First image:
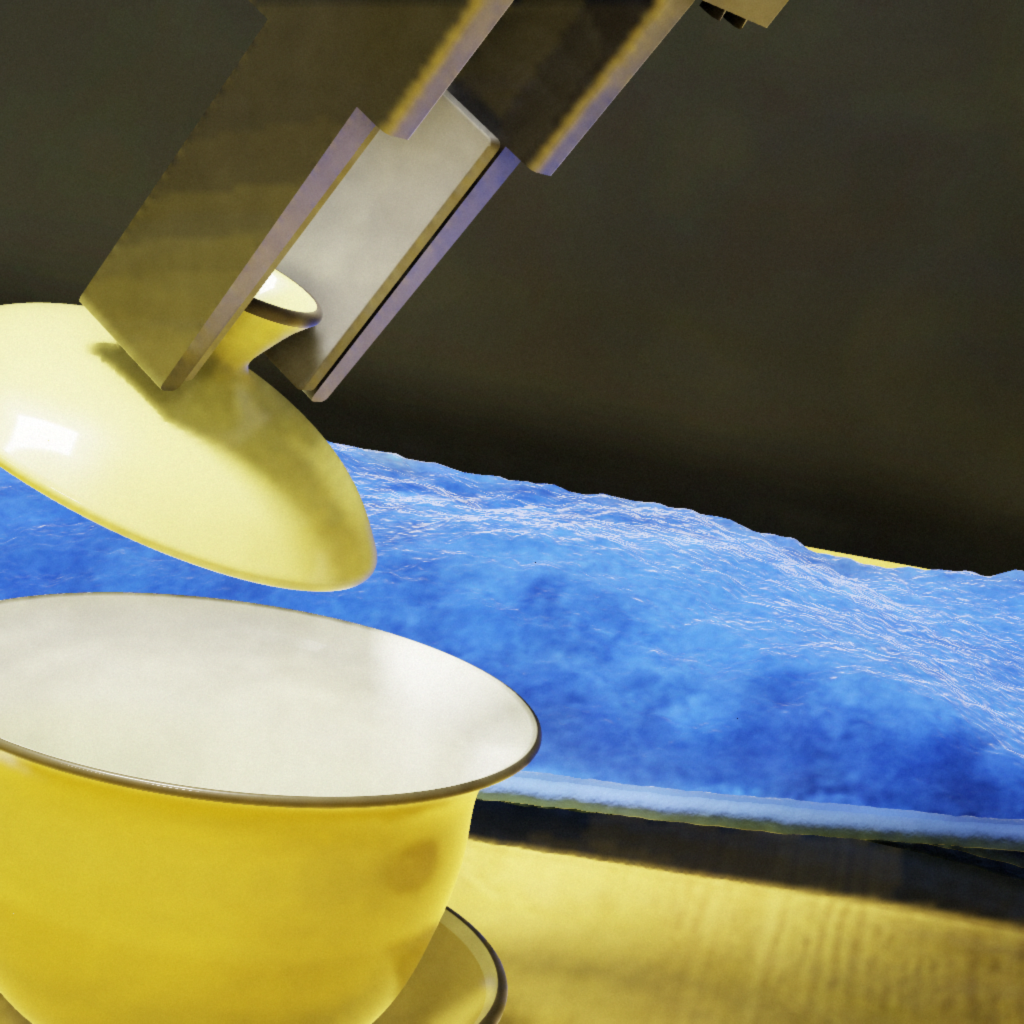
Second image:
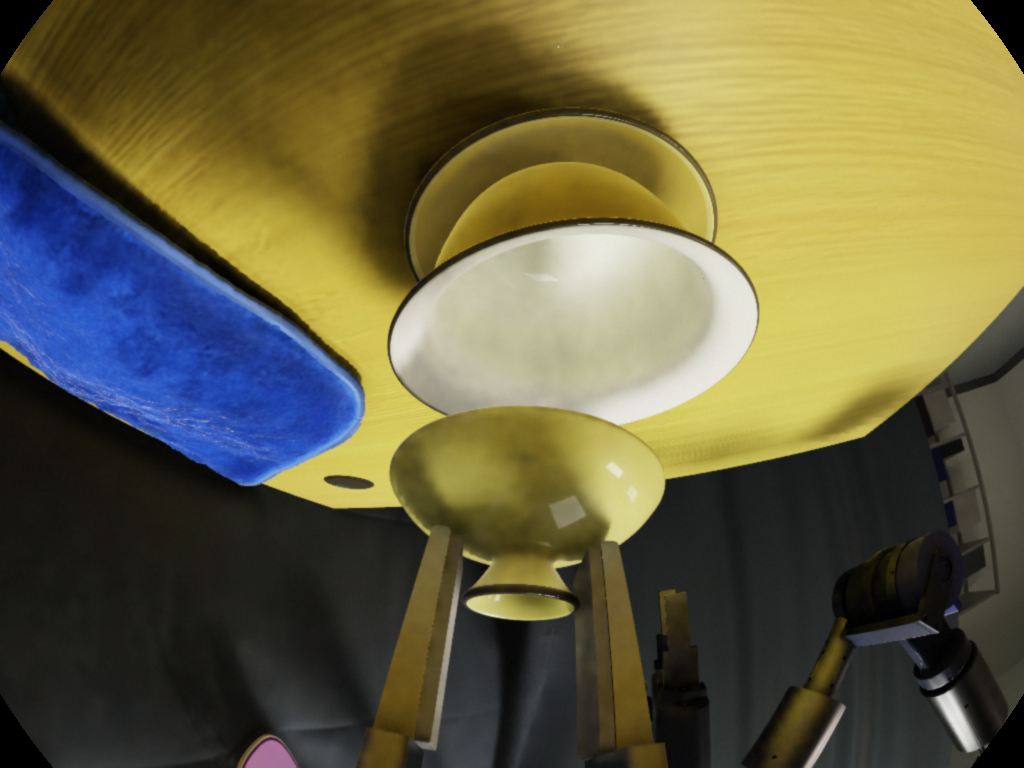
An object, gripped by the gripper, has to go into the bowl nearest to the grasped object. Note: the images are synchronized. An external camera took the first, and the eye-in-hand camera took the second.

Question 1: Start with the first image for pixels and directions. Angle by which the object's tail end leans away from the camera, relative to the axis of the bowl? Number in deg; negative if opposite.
-4.4
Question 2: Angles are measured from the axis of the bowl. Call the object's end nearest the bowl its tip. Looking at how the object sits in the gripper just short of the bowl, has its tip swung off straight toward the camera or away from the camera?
Its tip has swung 4.4° away from the camera.
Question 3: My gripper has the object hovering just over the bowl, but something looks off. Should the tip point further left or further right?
Further right.
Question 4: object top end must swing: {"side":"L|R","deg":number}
{"side":"L","deg":18.3}
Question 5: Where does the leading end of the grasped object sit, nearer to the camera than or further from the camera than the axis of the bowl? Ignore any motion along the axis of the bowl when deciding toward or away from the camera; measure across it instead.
Further
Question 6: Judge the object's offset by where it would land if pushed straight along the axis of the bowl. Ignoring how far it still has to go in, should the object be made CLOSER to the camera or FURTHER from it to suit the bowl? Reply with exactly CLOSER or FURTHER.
CLOSER
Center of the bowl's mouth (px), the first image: (226, 686)
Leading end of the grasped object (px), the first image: (143, 459)
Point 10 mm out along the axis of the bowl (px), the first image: (235, 619)
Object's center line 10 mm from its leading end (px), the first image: (172, 400)
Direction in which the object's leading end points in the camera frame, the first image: [-0.46, 0.86, 0.24]
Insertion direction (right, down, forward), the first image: [-0.15, 0.96, 0.22]
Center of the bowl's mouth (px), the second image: (577, 365)
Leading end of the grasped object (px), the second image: (526, 496)
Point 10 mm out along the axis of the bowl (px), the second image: (582, 403)
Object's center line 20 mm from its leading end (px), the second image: (522, 563)
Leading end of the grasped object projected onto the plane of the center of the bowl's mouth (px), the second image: (522, 411)
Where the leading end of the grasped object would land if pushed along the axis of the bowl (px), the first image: (123, 625)
